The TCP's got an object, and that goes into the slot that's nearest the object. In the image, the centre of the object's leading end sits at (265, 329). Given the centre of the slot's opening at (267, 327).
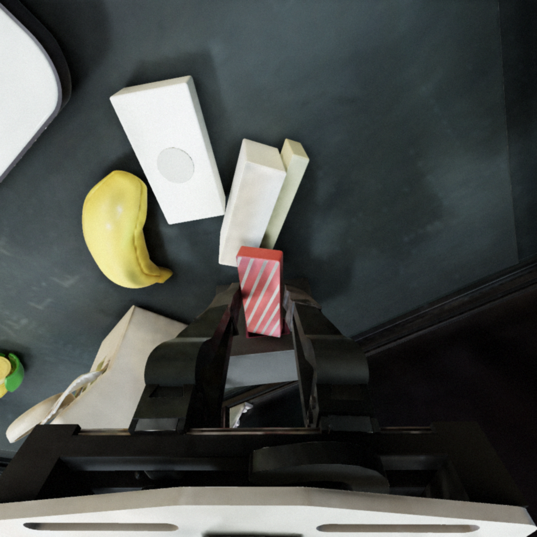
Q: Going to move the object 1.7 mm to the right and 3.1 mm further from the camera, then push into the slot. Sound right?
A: No. Roll the object 19° anticlockwise, as seen from its back end. Then make that move, and slide it straight in.

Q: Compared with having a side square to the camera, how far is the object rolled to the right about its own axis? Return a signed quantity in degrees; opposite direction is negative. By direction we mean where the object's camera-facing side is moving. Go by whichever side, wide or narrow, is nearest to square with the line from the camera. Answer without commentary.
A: -17

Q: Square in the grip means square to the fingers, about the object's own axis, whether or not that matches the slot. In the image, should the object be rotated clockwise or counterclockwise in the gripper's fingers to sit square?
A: counterclockwise

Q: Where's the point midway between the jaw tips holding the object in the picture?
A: (262, 288)

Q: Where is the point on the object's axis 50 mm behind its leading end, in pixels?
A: (261, 284)

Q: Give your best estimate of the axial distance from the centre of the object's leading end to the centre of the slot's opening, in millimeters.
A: 2.1 mm

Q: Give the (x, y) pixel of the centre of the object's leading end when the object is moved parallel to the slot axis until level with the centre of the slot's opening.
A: (265, 331)

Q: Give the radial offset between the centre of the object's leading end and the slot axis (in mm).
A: 3.5 mm
